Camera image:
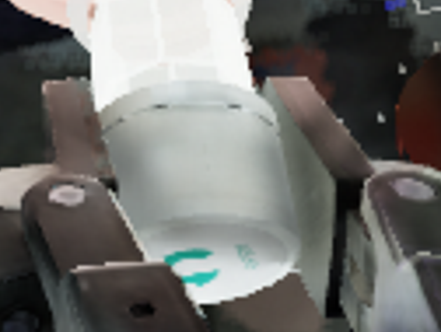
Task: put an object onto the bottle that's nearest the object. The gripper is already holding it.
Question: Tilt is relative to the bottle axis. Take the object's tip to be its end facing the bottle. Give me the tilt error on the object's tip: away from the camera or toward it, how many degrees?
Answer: Toward the camera, 4°

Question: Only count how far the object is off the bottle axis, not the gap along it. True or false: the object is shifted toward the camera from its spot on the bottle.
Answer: False

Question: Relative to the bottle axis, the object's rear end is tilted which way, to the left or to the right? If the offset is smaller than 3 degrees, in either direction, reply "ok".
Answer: ok
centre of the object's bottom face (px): (179, 132)
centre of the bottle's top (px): (173, 107)
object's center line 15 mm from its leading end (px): (193, 215)
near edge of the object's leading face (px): (171, 78)
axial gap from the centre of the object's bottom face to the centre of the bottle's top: 3.6 mm
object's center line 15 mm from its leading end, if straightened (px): (192, 211)
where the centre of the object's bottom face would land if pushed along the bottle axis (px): (176, 114)
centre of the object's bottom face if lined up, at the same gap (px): (176, 125)
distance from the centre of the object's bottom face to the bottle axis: 2.1 mm
